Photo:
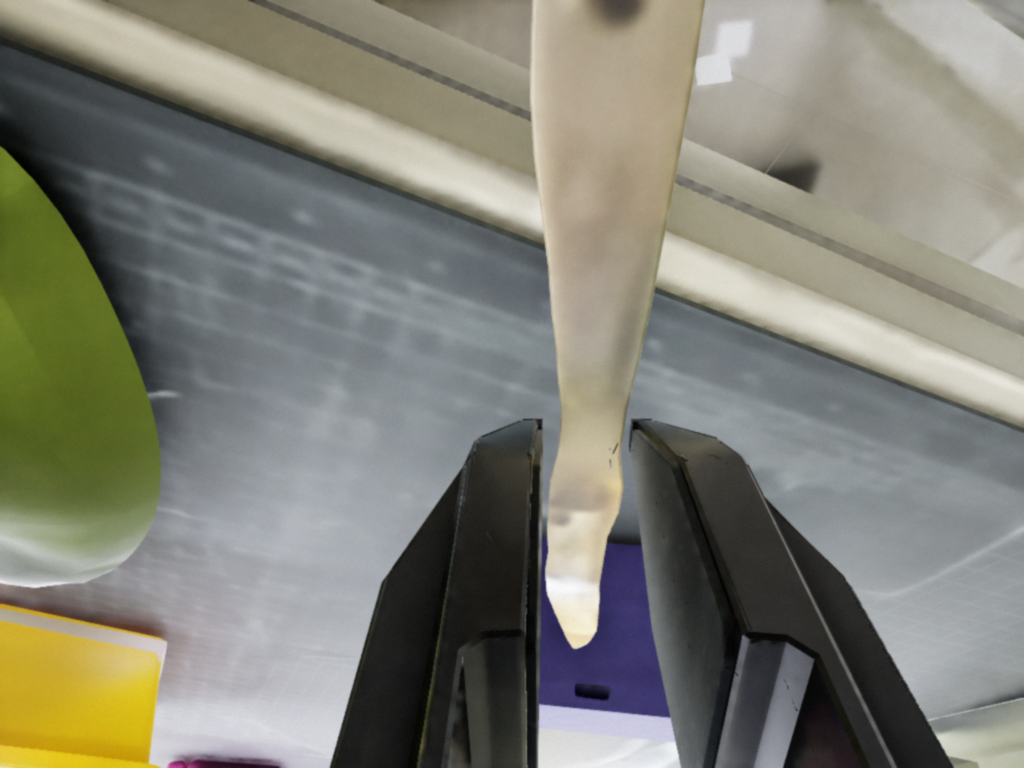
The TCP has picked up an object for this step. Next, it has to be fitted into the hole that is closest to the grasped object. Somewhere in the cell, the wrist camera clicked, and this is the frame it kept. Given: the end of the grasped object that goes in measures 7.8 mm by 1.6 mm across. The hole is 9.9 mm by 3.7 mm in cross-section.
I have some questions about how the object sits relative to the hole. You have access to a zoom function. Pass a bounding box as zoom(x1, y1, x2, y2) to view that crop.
zoom(520, 590, 650, 720)
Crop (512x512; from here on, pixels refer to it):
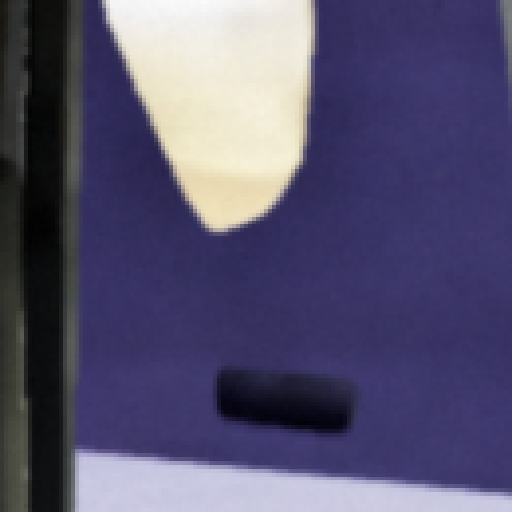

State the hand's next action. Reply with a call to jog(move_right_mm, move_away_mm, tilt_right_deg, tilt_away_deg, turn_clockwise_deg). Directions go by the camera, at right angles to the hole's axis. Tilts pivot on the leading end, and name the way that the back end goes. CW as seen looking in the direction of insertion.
jog(6.2, -3.2, 1, -1, -3)
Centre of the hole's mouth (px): [287, 400]
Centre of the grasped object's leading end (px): [220, 228]
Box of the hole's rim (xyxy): [215, 368, 360, 432]
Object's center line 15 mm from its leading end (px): [228, 133]
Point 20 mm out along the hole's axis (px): [308, 301]
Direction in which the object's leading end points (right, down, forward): [0.04, 0.67, 0.74]
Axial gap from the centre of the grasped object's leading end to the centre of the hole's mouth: 19.9 mm
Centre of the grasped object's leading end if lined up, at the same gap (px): [308, 302]
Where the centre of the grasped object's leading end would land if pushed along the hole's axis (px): [206, 330]
